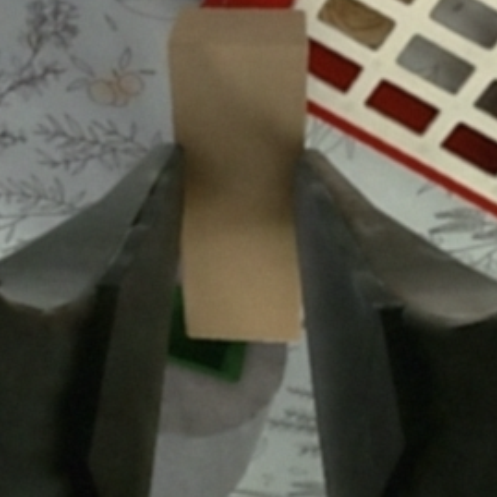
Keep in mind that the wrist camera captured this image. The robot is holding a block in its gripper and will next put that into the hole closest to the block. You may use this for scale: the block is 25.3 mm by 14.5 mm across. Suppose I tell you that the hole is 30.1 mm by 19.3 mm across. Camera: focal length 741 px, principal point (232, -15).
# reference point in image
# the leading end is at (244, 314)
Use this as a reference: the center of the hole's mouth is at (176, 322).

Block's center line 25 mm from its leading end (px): (243, 230)
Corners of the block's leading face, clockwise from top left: (193, 287), (300, 292), (300, 344), (185, 339)
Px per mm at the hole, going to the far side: 3.3
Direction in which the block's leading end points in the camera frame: [0.02, 0.91, 0.42]
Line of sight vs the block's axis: 41.4 deg
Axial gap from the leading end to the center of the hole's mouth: 16 mm
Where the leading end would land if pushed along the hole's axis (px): (228, 361)
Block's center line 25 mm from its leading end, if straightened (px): (273, 233)

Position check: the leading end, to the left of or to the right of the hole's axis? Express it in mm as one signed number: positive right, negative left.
+15

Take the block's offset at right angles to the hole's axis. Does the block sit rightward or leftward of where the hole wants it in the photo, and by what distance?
Rightward, 15 mm

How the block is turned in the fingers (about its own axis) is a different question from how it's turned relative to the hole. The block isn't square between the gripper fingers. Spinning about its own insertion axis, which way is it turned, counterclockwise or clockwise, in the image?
clockwise

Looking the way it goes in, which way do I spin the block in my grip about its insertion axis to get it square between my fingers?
Counterclockwise

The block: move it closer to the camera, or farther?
Farther

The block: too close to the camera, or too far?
Too close

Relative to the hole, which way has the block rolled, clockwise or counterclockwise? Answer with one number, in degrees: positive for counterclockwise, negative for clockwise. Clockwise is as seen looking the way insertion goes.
+5.0
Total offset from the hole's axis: 16 mm
